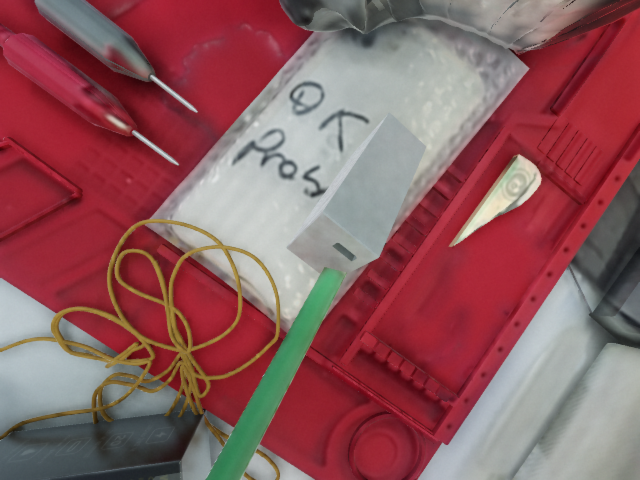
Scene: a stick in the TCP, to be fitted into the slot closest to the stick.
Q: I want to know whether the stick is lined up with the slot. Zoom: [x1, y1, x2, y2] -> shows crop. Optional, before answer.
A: [250, 210, 400, 360]
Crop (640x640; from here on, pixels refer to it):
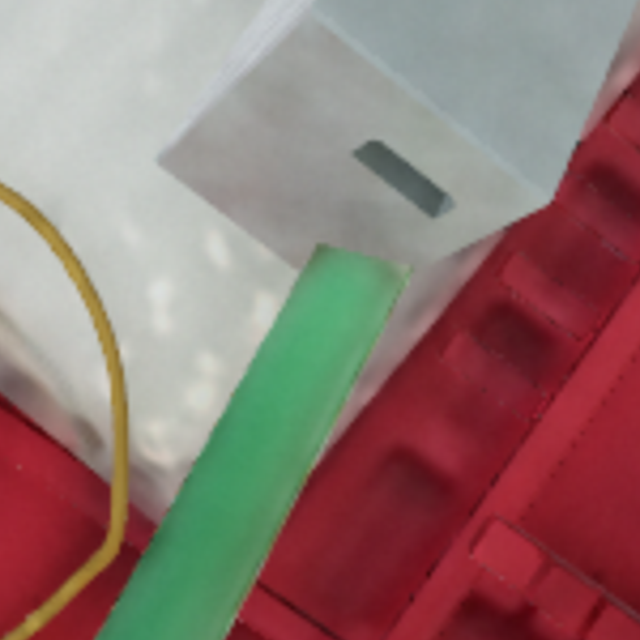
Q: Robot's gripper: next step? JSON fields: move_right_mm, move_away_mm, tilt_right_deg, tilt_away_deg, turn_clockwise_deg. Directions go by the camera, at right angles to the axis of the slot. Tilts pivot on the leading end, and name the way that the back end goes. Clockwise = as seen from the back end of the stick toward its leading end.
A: {"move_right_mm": -0.5, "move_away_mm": -6.0, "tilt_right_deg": 0, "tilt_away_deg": 1, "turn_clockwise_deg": 24}
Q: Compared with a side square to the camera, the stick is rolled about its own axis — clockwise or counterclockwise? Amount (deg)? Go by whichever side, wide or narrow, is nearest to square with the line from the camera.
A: counterclockwise, 6.0°
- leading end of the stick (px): [373, 253]
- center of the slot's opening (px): [404, 179]
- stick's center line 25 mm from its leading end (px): [201, 572]
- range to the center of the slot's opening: 8.0 cm
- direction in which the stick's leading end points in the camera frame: [0.44, -0.68, 0.58]
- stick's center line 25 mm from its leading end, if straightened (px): [202, 576]
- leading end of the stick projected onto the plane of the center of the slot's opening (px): [388, 223]
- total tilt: 1.4°
